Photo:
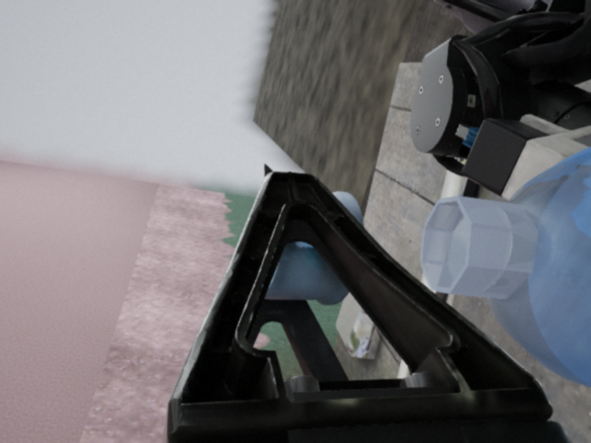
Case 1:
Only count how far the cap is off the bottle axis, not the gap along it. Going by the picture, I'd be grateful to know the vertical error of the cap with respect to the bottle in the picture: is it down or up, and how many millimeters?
Down, 5 mm
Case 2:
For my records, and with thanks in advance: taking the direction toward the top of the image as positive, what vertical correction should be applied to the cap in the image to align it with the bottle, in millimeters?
+5 mm
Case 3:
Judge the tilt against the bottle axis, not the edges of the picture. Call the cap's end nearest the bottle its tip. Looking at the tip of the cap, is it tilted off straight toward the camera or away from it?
Away
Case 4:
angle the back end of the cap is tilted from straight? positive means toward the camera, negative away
+8°
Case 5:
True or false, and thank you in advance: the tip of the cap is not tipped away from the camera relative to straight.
False
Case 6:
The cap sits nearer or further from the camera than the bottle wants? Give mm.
Further, 12 mm.
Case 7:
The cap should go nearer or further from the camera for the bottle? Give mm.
Nearer, 12 mm.
